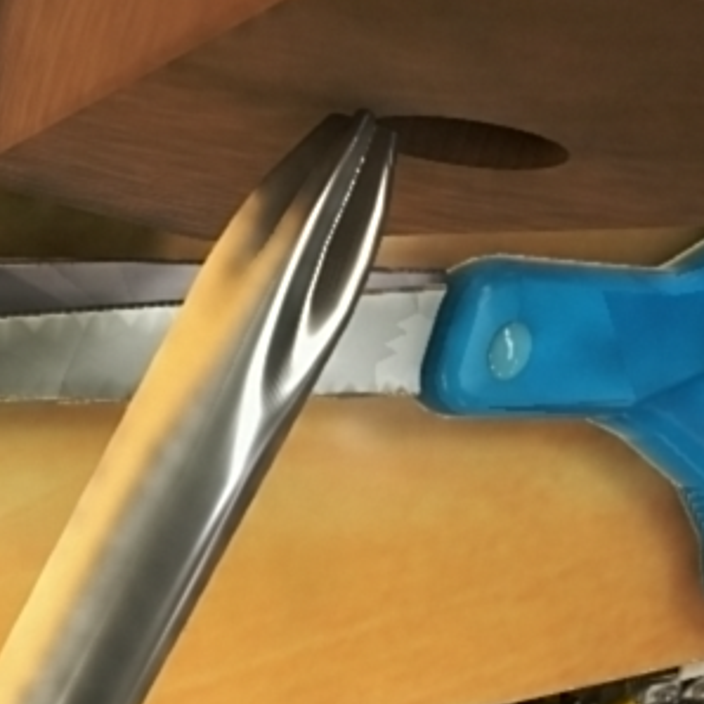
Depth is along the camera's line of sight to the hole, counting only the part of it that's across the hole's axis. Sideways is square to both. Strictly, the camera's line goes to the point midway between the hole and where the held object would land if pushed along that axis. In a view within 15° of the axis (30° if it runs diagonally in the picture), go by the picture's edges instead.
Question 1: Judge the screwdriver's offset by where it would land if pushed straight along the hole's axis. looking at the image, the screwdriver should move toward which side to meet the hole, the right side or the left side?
the right side
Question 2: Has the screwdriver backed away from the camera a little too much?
No
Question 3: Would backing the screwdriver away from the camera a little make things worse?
No
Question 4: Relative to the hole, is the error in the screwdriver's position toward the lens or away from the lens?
Toward the lens
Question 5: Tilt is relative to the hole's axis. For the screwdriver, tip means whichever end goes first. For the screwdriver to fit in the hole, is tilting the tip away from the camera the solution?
No
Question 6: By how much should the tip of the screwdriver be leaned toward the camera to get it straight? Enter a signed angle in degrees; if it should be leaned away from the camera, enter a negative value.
13°
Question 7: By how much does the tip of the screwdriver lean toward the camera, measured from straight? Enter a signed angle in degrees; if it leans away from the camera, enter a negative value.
-13°
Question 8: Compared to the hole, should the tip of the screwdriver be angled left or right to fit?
Left.
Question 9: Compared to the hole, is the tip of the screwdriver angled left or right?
Right.
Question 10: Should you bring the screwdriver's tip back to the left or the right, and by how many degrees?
The left, 10°
